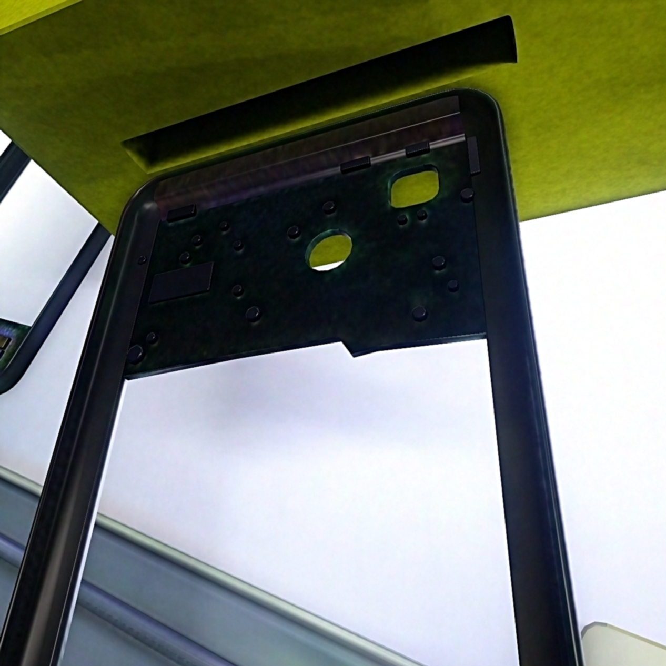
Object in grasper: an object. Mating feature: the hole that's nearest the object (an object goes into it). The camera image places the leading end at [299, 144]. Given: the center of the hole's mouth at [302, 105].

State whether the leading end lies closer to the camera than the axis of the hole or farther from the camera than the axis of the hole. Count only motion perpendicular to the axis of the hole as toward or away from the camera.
Farther

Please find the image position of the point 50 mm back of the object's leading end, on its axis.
[278, 359]

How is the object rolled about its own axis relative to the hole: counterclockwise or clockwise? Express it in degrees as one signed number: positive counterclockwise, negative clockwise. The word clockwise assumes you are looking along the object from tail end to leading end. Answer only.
0

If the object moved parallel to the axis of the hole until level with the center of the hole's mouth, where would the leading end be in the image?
[300, 125]

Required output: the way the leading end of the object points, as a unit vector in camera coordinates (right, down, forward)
[0.04, -0.86, 0.51]

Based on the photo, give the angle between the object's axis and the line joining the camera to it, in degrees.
42 degrees

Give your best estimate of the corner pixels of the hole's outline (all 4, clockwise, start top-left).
[118, 142], [511, 13], [518, 62], [146, 174]

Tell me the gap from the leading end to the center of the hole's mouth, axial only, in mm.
5.9 mm

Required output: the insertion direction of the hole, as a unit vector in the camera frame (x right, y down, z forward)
[0.03, -0.86, 0.51]

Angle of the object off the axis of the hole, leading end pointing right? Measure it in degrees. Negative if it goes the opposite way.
+1

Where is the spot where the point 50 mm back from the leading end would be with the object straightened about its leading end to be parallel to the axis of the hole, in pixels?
[281, 360]

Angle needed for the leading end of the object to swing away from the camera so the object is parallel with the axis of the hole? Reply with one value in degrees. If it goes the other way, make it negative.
0
